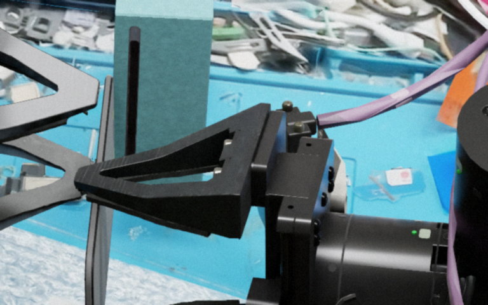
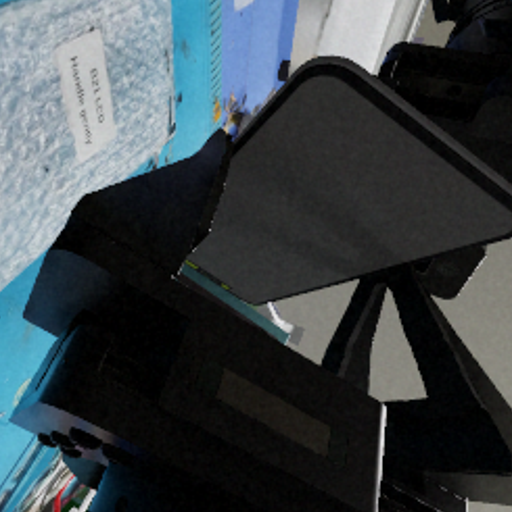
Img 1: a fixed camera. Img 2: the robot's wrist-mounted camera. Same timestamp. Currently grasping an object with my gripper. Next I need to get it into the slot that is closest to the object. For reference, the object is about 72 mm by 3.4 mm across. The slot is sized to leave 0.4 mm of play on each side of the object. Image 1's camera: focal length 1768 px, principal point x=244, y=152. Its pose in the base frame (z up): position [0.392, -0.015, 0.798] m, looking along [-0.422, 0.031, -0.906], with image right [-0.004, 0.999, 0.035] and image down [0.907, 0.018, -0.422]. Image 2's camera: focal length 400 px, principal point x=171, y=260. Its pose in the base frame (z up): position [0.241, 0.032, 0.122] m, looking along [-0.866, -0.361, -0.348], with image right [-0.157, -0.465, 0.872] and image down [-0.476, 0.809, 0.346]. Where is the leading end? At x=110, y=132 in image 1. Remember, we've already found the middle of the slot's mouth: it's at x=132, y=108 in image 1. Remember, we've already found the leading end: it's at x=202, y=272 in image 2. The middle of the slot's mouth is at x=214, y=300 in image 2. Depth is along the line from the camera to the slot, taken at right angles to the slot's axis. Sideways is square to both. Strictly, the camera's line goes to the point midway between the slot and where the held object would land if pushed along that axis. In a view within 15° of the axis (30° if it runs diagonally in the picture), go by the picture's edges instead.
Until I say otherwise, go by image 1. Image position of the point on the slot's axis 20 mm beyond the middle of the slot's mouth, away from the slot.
x=130, y=133

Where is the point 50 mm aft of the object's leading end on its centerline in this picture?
x=104, y=196

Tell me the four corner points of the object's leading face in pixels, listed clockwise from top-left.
x=106, y=75, x=113, y=75, x=115, y=187, x=107, y=187

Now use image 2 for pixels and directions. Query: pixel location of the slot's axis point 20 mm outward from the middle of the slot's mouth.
x=229, y=294

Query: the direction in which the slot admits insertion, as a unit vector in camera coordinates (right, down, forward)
[-0.29, 0.24, 0.92]

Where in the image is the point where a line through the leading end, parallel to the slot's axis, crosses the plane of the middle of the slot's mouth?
x=202, y=272

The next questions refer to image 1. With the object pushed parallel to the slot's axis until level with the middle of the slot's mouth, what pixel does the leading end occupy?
x=110, y=132

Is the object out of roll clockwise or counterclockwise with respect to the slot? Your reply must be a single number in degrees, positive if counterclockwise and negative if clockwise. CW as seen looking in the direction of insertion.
2

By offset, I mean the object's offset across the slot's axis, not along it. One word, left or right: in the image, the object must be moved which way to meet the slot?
right

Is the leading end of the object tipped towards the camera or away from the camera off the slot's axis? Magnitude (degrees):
Away, 1°

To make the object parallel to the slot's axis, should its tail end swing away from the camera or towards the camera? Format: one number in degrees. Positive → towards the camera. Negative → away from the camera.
-1

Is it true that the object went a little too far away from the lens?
Yes

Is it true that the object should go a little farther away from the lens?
No
